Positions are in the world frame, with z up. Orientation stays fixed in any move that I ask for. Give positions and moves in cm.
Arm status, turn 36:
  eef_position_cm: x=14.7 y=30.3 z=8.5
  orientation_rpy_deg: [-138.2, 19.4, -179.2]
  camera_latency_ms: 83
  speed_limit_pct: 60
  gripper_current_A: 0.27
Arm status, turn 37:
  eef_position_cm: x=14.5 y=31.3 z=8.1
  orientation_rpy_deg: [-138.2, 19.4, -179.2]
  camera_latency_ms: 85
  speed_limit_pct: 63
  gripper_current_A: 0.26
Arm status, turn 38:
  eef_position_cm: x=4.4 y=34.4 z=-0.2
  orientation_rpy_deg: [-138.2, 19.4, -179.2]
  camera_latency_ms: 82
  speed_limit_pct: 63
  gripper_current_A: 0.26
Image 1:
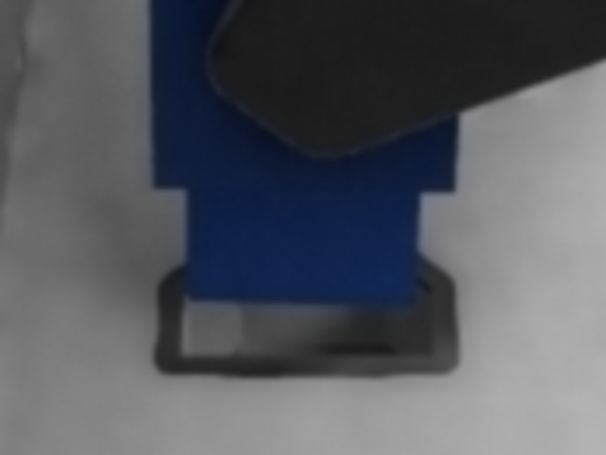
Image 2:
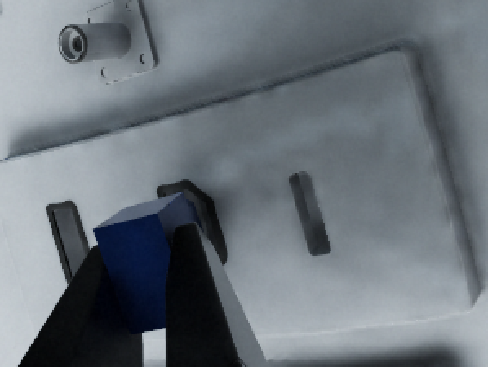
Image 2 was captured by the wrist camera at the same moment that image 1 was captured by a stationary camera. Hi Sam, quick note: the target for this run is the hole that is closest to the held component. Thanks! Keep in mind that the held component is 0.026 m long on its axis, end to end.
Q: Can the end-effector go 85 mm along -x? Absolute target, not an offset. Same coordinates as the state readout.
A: x=-4.1 y=34.4 z=-0.2

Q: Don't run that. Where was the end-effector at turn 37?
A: x=14.5 y=31.3 z=8.1
